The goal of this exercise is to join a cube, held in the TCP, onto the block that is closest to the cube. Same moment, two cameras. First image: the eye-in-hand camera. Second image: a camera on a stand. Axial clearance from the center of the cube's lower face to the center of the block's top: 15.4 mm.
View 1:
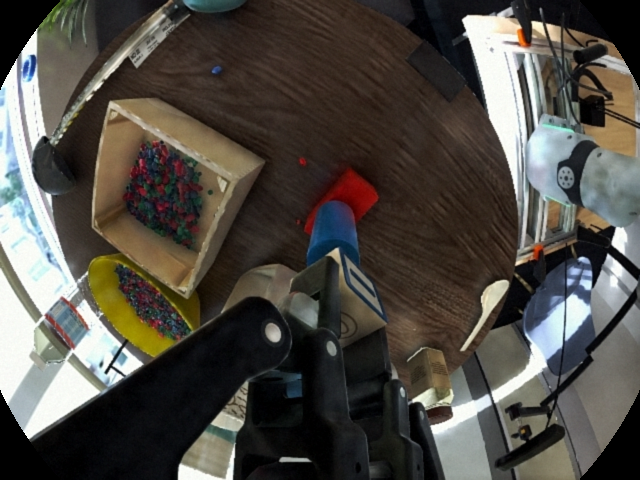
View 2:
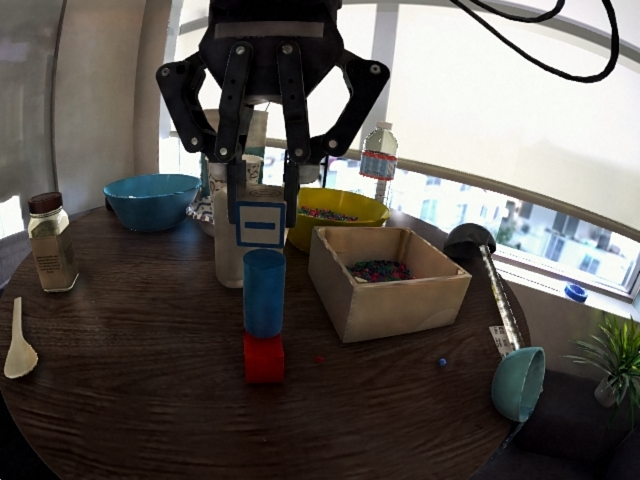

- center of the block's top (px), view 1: [333, 263]
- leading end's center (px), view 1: [332, 281]
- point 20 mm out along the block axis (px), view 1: [331, 286]
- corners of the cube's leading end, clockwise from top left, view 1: [289, 279], [339, 244], [374, 282], [326, 312]
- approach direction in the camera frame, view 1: [0.07, -0.48, 0.87]
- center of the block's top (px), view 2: [264, 257]
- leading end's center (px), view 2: [264, 236]
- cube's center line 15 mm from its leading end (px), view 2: [264, 215]
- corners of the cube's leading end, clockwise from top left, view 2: [248, 225], [289, 227], [283, 249], [236, 246]
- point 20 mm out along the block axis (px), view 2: [265, 229]
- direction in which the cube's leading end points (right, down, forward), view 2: [-0.06, 0.88, 0.46]
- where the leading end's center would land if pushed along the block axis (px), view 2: [263, 257]
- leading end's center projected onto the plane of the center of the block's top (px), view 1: [333, 264]

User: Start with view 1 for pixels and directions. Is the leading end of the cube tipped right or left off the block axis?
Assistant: left

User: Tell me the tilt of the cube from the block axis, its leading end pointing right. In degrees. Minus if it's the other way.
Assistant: -5.6

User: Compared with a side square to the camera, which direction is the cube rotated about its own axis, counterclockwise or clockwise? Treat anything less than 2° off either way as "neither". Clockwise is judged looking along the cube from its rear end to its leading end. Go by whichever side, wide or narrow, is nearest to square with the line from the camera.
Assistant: counterclockwise

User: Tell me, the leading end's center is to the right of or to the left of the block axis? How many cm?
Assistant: 0.03 cm right

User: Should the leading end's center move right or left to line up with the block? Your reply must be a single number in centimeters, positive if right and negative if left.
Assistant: -0.03

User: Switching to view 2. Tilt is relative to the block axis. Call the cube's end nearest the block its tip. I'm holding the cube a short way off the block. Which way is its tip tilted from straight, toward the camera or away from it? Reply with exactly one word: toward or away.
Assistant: away

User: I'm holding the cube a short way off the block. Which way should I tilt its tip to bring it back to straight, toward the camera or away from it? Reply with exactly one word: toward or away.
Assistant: toward
